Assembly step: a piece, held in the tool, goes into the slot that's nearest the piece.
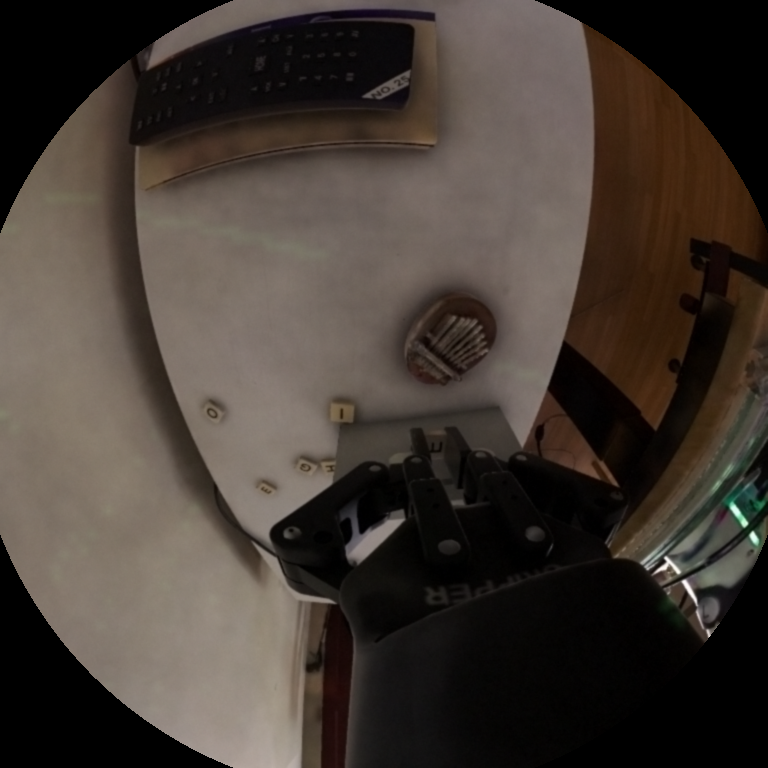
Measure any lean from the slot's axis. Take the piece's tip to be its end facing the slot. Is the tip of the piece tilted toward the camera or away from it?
toward
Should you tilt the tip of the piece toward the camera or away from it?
away
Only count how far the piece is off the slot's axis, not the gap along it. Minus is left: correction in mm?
11.3 mm
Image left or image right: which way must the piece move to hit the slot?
Image right
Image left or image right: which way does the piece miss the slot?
Image left
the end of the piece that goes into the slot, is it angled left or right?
left
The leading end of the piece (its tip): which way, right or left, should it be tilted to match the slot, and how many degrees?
Right, 5°
